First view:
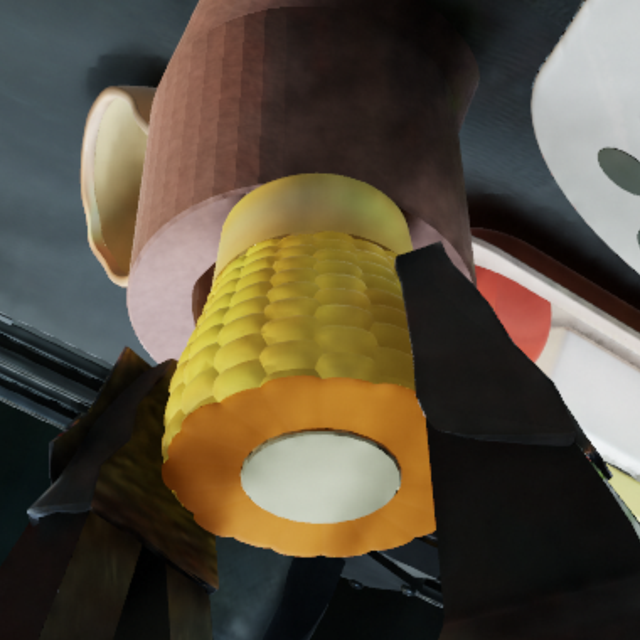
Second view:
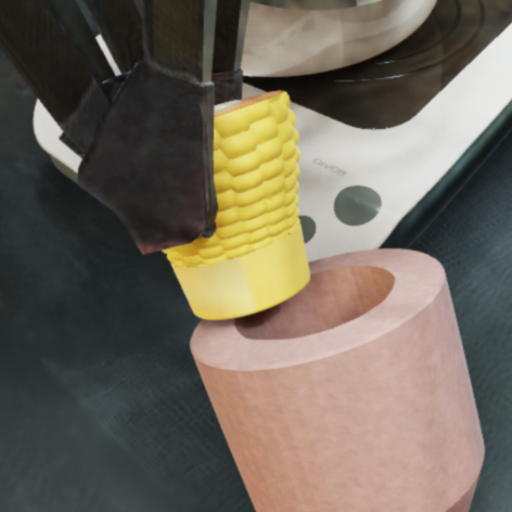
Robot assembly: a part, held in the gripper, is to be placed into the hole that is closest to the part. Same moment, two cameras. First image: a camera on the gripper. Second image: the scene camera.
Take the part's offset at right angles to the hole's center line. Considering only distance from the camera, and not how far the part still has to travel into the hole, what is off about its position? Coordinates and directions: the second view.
It is too far from the camera
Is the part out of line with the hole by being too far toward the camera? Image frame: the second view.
No
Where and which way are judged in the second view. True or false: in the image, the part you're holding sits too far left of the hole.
True
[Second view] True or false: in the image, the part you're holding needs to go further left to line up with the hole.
False
